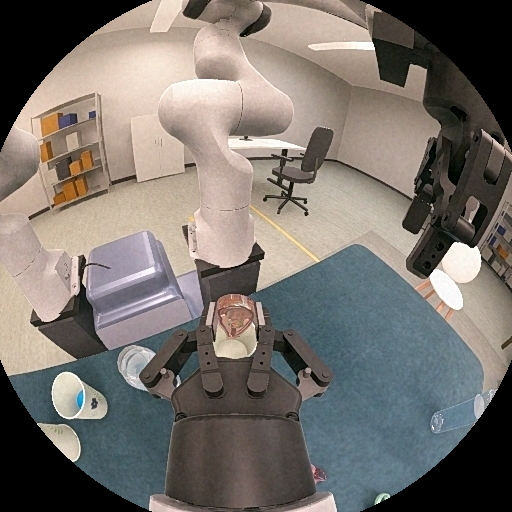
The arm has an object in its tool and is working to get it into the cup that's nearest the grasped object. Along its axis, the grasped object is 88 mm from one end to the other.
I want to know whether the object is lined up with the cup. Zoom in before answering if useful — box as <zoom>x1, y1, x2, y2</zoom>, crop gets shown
<zoom>170, 280, 270, 380</zoom>
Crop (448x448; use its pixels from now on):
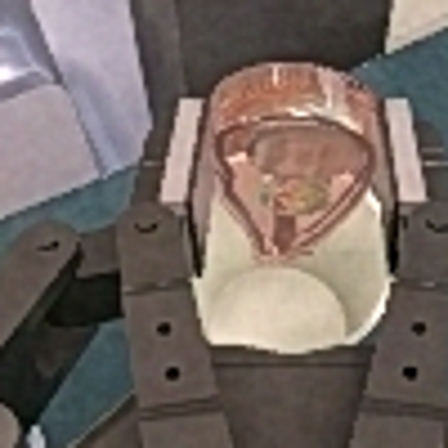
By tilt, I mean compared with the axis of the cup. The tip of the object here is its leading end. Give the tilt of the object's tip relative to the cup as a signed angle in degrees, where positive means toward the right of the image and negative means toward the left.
-3°
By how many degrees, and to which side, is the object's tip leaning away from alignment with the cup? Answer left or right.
3 degrees, left
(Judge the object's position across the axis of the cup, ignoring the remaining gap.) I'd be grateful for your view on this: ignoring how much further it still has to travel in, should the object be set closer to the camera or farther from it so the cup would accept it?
farther
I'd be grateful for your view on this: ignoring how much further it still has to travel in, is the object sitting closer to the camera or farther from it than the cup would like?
closer
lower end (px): (272, 249)
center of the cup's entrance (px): (275, 253)
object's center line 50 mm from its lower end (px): (282, 170)
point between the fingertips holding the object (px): (294, 146)
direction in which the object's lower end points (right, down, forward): [-0.16, 0.73, 0.66]
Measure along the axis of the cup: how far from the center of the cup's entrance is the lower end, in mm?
Can't tell exactly from this far: probably 2 to 30 mm. A closer look would settle it.
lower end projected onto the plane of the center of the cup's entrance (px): (272, 268)
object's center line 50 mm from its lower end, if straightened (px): (270, 167)
